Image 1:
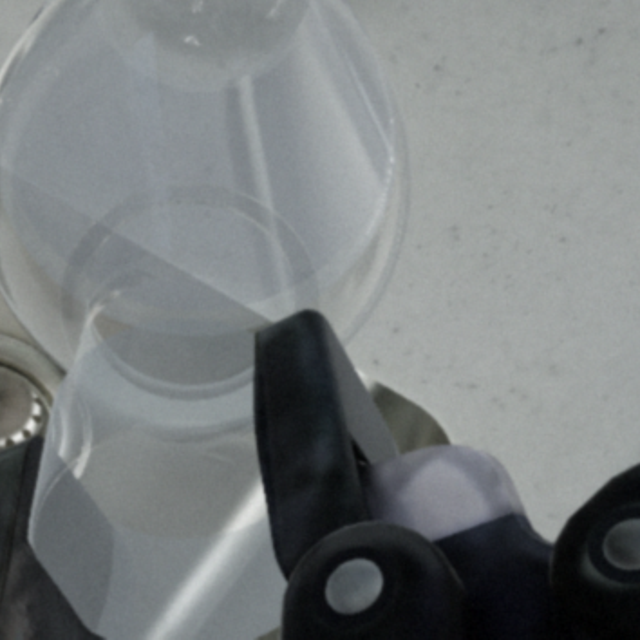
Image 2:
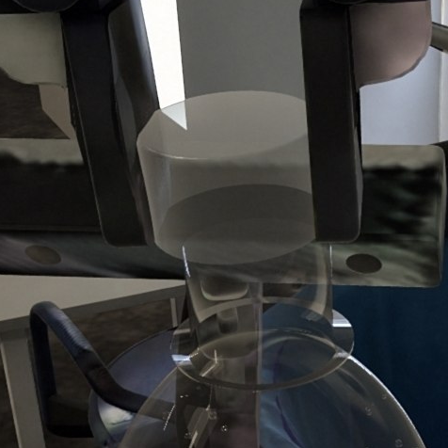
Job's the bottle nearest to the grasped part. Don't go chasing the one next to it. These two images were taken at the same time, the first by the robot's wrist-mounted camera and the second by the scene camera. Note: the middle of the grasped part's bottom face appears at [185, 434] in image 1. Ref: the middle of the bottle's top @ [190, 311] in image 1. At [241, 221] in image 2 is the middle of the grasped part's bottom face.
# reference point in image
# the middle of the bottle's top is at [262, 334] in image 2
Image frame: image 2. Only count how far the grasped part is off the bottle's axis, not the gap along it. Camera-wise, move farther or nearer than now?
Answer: Farther
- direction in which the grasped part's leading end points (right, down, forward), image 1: [-0.04, -0.44, 0.90]
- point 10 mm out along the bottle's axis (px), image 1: [189, 347]
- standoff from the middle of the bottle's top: 23.2 mm
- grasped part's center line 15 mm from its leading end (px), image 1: [182, 527]
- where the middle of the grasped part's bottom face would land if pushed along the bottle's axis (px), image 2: [249, 342]
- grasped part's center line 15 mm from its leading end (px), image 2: [230, 137]
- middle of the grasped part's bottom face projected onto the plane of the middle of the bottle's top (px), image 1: [189, 338]
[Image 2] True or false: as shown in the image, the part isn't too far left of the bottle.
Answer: False
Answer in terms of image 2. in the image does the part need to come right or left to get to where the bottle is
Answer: right
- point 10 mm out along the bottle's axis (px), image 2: [259, 284]
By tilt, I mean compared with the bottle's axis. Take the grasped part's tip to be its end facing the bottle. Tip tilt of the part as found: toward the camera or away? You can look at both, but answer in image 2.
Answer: As found, the tip is tilted 5° away from the camera.
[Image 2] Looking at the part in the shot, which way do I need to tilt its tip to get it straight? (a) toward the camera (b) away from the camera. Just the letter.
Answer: a
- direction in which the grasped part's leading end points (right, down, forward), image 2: [0.04, 0.85, 0.52]
